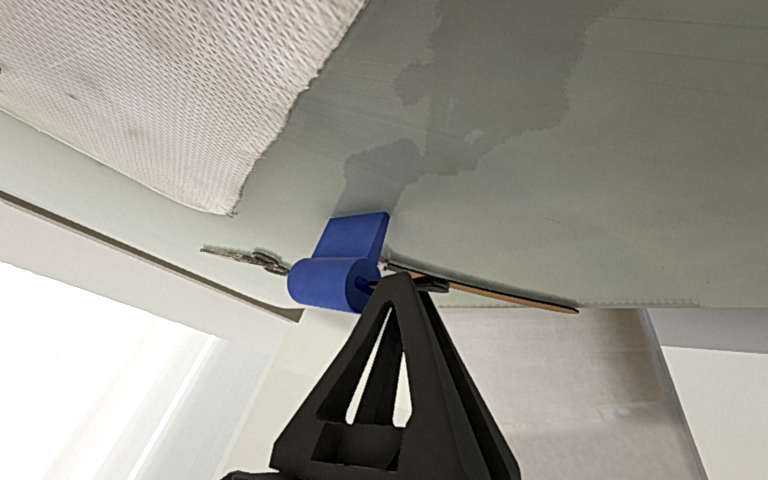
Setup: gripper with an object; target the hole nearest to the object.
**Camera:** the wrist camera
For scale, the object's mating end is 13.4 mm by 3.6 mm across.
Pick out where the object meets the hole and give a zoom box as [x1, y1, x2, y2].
[340, 210, 490, 360]
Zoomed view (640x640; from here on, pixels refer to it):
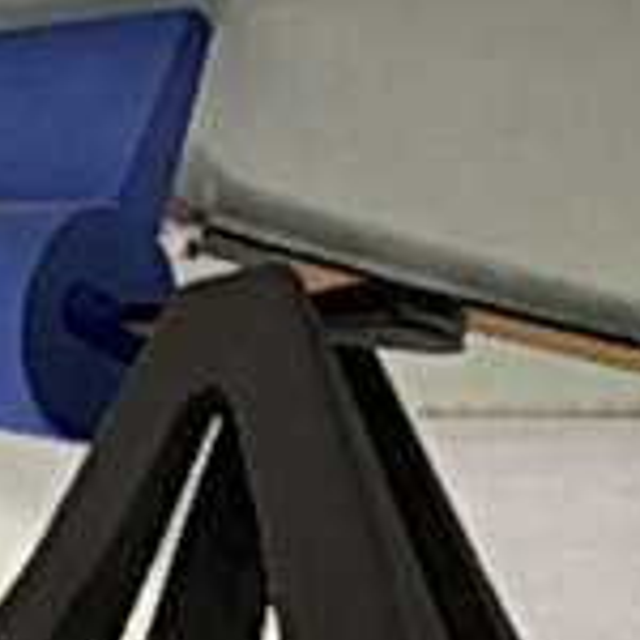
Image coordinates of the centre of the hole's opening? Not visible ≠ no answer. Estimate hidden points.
(106, 324)
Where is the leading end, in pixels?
(145, 324)
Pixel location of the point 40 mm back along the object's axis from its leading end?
(448, 317)
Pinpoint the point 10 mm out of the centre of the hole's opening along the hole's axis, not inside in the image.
(171, 329)
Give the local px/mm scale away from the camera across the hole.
5.6
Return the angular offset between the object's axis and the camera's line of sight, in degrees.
50 degrees
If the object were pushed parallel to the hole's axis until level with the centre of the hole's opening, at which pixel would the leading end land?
(133, 323)
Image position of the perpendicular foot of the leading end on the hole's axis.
(118, 325)
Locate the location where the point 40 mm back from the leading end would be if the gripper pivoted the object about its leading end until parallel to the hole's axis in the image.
(447, 350)
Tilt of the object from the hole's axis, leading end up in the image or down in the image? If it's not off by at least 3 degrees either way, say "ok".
Down
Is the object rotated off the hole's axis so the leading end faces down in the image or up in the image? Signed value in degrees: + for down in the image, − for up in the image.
5
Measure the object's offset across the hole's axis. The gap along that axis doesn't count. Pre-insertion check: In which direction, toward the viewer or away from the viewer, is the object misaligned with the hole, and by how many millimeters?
Away from the viewer, 4.9 mm
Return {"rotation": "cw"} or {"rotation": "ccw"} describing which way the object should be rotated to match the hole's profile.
{"rotation": "cw"}
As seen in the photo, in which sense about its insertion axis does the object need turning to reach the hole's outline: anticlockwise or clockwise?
clockwise
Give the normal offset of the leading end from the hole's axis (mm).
4.9 mm
